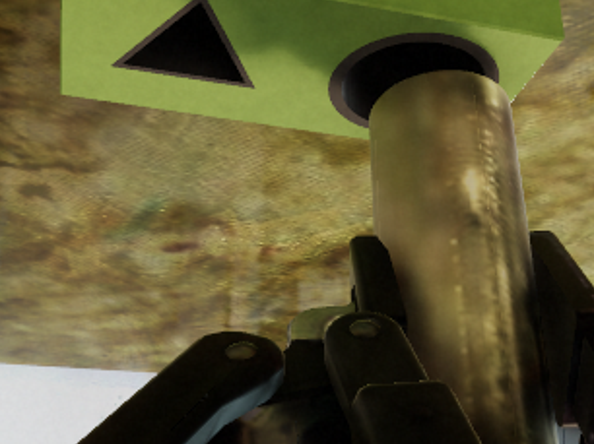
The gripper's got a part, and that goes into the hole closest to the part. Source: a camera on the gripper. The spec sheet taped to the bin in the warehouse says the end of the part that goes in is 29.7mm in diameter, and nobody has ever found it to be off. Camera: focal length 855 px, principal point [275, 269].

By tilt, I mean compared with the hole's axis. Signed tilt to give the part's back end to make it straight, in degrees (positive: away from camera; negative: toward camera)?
+3.9°
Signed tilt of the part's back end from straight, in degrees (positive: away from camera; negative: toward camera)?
-3.9°
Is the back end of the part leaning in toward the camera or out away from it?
toward
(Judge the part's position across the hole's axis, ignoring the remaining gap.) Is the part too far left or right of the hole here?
right
